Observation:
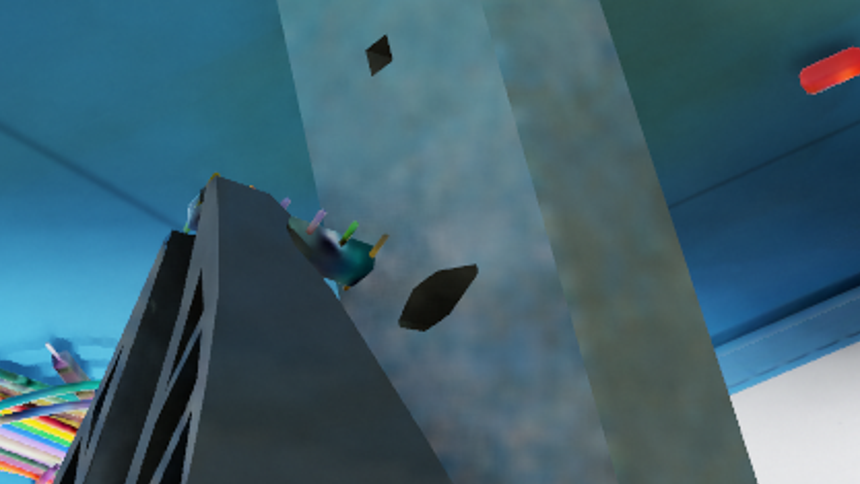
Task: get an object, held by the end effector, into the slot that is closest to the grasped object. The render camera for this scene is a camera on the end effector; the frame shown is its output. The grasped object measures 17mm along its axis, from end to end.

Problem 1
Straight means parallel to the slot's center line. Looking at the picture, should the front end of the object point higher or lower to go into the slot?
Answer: higher
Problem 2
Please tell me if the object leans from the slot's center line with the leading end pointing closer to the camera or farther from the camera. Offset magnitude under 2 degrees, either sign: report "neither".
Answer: closer
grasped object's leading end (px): [375, 266]
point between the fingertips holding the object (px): [295, 221]
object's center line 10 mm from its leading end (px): [271, 228]
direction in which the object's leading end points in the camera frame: [0.80, 0.39, 0.46]
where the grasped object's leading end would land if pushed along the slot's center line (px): [436, 278]
